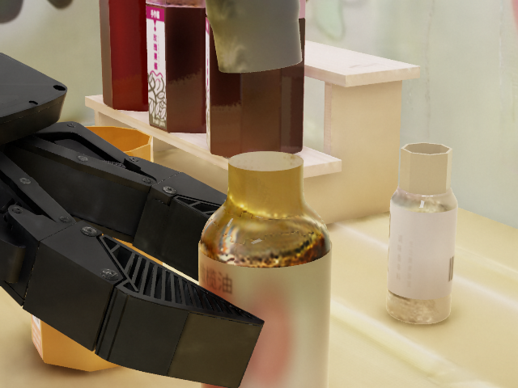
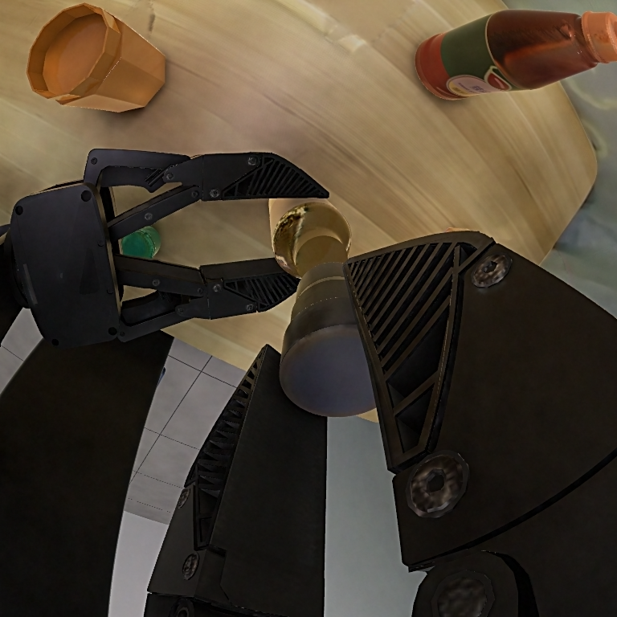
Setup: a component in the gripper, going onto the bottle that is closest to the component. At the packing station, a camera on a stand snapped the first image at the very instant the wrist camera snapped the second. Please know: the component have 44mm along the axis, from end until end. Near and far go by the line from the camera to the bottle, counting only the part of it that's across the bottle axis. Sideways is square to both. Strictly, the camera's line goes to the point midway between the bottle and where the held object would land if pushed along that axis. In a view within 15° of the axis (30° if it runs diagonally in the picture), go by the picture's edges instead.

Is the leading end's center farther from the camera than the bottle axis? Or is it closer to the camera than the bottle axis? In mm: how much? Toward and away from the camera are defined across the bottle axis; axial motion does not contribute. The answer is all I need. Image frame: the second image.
0.0 mm
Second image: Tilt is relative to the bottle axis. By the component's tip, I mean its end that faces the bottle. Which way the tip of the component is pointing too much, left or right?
It points too much to the right.
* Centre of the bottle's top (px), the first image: [266, 160]
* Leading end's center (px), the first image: [260, 65]
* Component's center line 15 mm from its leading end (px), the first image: [255, 18]
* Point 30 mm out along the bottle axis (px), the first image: [266, 70]
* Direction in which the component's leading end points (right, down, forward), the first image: [0.12, 0.96, 0.25]
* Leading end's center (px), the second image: [332, 294]
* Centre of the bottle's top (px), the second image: [322, 261]
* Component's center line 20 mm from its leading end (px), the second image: [336, 323]
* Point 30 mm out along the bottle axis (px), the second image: [336, 290]
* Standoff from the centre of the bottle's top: 31.5 mm
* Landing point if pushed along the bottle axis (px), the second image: [318, 263]
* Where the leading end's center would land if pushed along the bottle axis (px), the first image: [260, 161]
